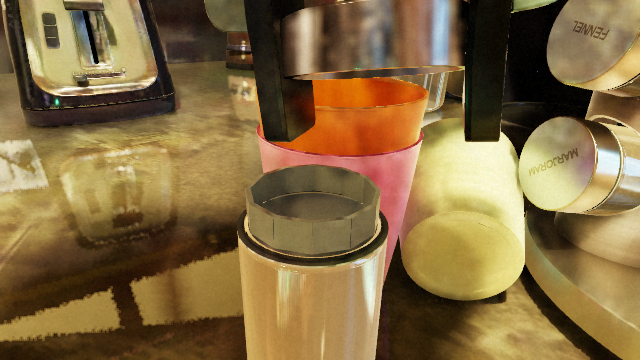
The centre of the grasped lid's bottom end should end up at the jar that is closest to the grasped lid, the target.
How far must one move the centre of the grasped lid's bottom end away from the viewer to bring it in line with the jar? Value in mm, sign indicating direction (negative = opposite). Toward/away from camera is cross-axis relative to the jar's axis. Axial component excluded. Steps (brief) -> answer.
Bottom at x=374, y=74, jar at x=313, y=188
Gap along the axis ≈ 32.0 mm
Pushed straight on, it lands at x=366, y=195
Its miss has a component of 4.1 px toward the viewer
Scale that way ≈ 1.57 px/mm
Offset = 4.1 / 1.57 = 2.6 mm
So: +2.6

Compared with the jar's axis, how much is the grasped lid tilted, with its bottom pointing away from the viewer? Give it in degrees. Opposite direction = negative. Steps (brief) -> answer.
If it were straight, the grasped lid would be seen about 81° from end-on
It's seen about 93° from end-on
Its top leans 93 - 81 = 12° away from the viewer, so its bottom points toward the viewer
So: -12

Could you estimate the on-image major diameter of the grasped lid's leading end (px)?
190

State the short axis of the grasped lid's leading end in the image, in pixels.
9

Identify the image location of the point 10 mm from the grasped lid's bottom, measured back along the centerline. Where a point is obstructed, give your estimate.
x=373, y=29

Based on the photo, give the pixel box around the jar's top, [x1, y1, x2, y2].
[245, 164, 380, 222]

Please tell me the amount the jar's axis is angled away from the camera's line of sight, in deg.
65

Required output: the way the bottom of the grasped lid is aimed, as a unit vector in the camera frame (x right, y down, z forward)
[0.05, 0.98, 0.21]

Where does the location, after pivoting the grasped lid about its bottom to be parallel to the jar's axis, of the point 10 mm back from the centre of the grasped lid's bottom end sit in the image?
x=378, y=29

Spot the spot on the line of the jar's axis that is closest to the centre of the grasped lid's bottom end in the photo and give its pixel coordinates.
x=314, y=70

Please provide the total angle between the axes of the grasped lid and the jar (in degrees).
12
